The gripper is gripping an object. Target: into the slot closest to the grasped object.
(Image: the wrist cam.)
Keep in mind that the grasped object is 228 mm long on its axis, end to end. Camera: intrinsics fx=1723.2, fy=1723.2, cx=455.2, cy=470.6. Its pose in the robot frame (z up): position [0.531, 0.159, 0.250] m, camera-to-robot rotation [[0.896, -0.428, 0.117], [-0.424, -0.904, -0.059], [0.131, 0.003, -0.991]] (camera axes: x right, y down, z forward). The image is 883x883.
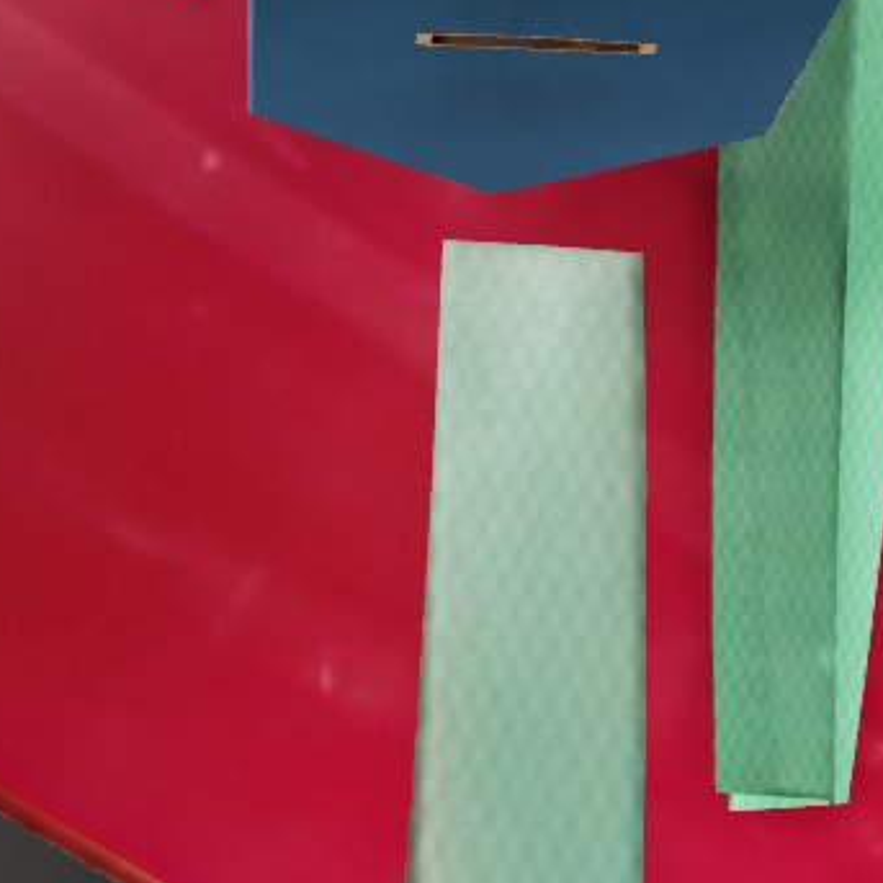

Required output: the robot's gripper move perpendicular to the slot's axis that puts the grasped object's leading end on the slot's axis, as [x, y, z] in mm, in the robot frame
[0.0, 0.6, 1.6]
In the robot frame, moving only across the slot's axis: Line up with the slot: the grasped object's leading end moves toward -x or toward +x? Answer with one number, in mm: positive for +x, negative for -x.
0.0
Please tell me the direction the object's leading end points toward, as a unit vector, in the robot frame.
[0.51, 0.77, -0.40]
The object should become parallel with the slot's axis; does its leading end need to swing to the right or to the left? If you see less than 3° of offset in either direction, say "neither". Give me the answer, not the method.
left
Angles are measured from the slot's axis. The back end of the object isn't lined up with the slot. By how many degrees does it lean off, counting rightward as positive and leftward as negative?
-5°
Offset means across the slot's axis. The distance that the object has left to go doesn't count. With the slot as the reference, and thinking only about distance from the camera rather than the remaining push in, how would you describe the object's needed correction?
Closer to the camera
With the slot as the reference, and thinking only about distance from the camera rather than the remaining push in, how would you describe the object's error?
Further from the camera than the target
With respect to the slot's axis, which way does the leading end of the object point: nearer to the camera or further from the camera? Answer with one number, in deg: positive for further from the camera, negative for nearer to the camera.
+6
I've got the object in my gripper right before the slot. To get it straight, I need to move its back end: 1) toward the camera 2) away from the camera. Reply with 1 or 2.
2
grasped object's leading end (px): (543, 242)
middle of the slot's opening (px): (537, 43)
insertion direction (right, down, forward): [-0.02, -0.95, 0.32]
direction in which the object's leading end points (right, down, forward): [0.08, -0.91, 0.41]
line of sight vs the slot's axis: 58°
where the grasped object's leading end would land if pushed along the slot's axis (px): (536, 54)
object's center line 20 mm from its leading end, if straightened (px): (553, 482)
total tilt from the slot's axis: 8°
